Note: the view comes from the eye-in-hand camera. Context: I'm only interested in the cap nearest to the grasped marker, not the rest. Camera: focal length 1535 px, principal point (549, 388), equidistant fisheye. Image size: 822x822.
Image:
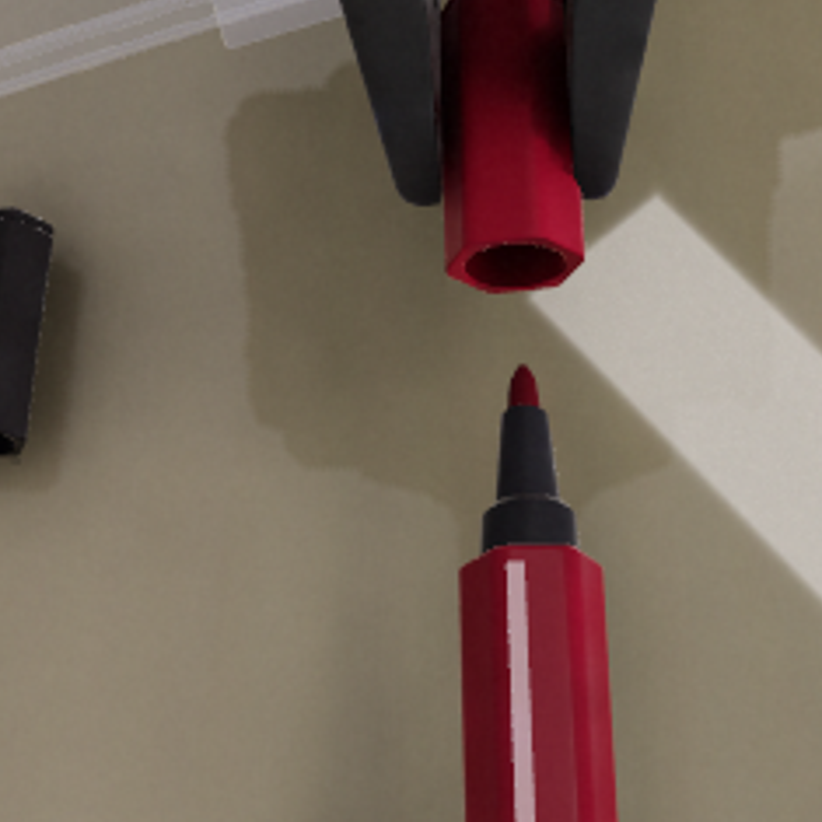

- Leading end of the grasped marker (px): (522, 364)
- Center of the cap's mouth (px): (515, 267)
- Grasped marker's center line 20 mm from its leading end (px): (532, 596)
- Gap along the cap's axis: 8 mm
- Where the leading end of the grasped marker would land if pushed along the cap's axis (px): (518, 279)
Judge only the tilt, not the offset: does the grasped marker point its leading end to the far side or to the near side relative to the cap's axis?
Far side
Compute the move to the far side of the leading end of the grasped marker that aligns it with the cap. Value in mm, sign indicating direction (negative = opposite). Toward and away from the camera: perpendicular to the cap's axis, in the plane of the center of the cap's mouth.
-3
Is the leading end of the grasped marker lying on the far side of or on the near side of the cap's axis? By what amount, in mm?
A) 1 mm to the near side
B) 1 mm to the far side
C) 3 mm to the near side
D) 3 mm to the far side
D
